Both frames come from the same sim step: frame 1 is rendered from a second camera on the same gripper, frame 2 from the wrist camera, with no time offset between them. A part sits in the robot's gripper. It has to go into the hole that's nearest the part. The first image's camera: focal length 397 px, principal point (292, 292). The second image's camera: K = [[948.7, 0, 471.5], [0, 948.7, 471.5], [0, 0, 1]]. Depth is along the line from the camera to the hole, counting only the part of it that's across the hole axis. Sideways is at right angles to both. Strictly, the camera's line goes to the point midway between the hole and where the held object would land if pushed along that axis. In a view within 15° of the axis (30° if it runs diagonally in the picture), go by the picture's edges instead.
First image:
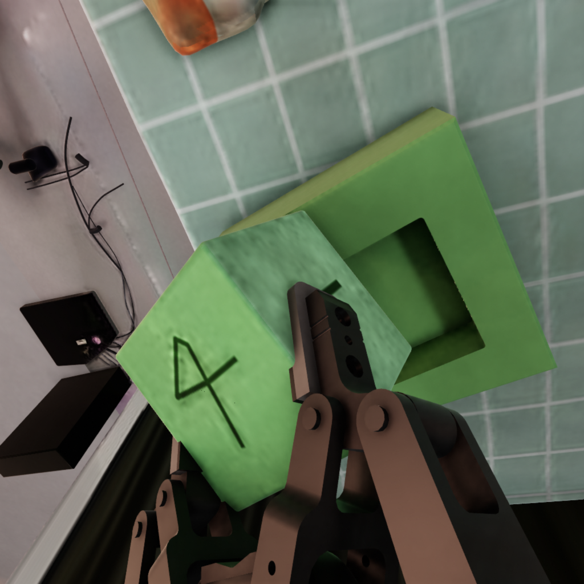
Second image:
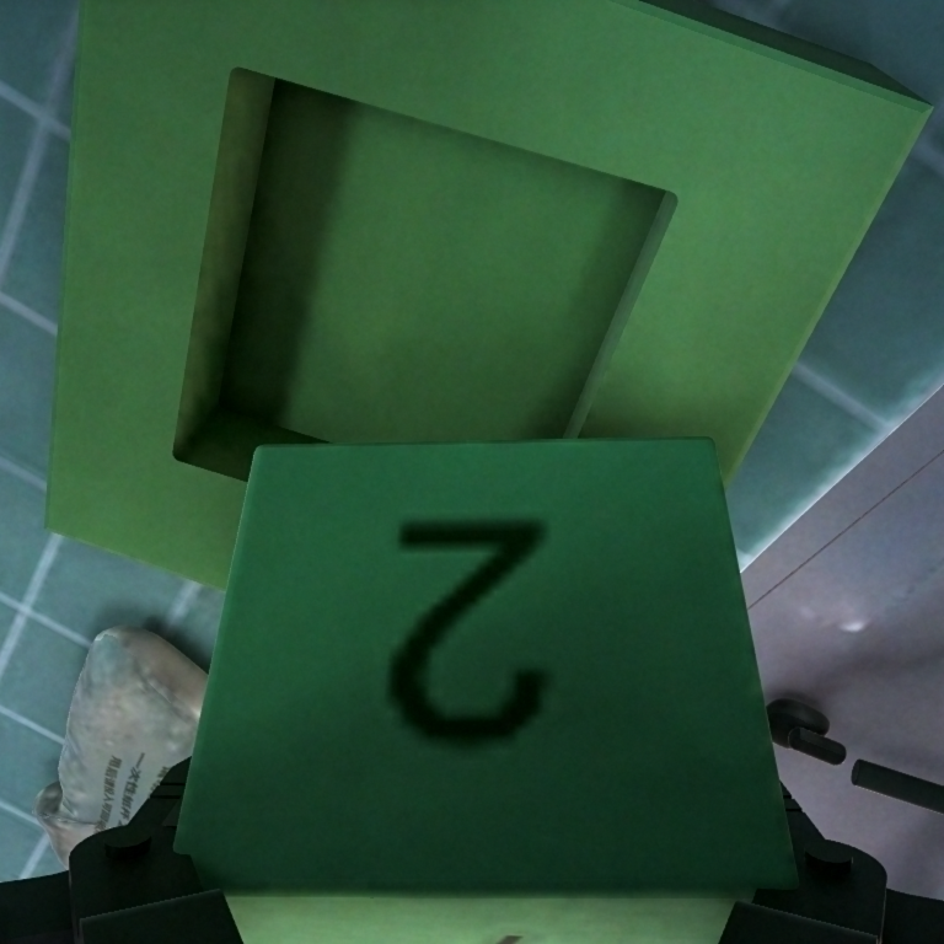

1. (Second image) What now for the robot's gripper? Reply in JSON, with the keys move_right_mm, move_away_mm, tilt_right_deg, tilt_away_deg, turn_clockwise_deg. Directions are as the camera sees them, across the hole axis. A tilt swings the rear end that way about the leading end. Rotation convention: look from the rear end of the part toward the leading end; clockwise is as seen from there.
{"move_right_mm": -28.4, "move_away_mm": -25.5, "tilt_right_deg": -15, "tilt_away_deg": -17, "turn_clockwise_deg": 14}
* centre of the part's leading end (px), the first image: (305, 322)
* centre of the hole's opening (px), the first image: (384, 321)
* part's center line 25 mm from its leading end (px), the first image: (278, 345)
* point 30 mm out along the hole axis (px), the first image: (390, 360)
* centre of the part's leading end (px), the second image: (478, 568)
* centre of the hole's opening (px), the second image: (395, 343)
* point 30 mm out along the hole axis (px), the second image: (348, 419)
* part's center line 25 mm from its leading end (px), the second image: (476, 700)
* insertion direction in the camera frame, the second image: [0.16, -0.50, 0.85]
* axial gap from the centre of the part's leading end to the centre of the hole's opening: 18.3 mm
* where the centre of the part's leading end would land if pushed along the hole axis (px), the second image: (493, 512)
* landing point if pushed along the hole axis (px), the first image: (309, 301)
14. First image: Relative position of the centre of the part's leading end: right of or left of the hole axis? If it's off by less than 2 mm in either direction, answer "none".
left
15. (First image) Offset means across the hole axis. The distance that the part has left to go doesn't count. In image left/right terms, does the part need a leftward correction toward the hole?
No
